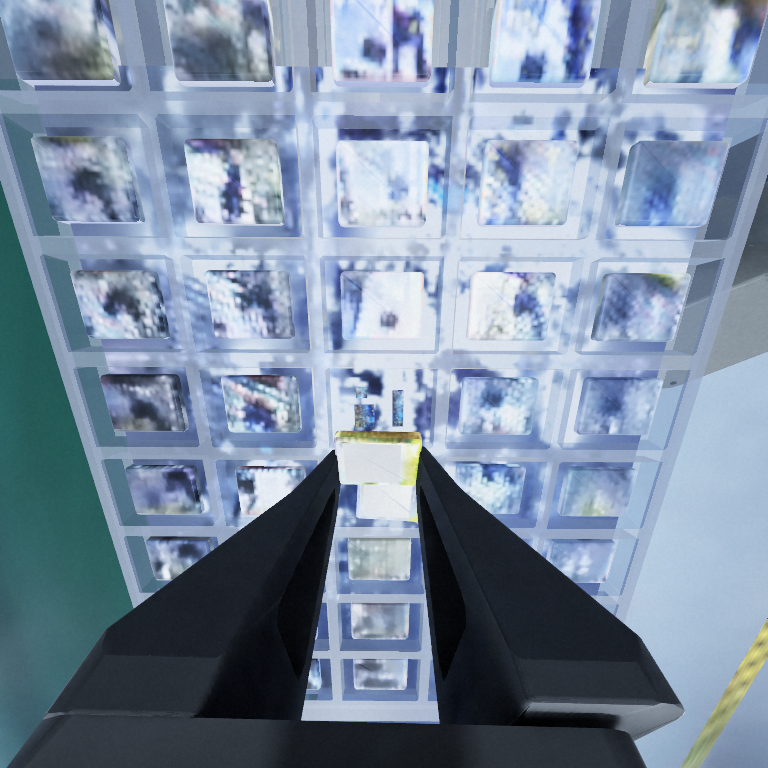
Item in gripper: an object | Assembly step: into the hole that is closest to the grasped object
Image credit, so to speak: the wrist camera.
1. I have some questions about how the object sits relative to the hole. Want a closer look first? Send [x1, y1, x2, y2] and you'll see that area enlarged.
[240, 310, 480, 550]
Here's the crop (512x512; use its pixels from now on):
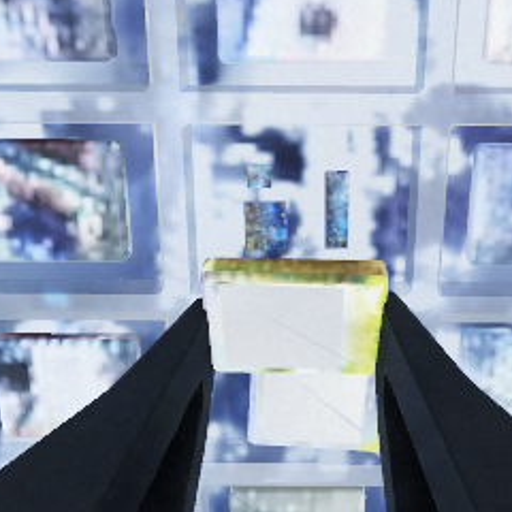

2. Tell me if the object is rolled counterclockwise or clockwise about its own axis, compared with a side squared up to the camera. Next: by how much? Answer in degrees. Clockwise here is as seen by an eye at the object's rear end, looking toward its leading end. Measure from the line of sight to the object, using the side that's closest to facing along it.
2° counterclockwise

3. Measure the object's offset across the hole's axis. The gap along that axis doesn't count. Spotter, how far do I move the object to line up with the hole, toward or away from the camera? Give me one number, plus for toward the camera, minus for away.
+15 mm

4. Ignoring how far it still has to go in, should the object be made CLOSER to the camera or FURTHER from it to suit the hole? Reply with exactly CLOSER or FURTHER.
CLOSER

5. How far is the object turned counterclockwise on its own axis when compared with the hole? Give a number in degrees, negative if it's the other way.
0

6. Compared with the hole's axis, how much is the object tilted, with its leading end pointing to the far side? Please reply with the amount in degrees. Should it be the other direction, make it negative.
-18

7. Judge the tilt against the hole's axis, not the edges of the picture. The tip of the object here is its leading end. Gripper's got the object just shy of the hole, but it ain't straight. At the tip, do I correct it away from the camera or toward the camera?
Away
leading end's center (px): (294, 307)
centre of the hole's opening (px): (301, 213)
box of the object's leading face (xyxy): [203, 253, 386, 354]
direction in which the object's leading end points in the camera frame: [0.02, -0.54, 0.84]
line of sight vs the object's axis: 47°
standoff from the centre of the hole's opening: 11 mm
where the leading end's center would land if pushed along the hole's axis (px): (296, 279)
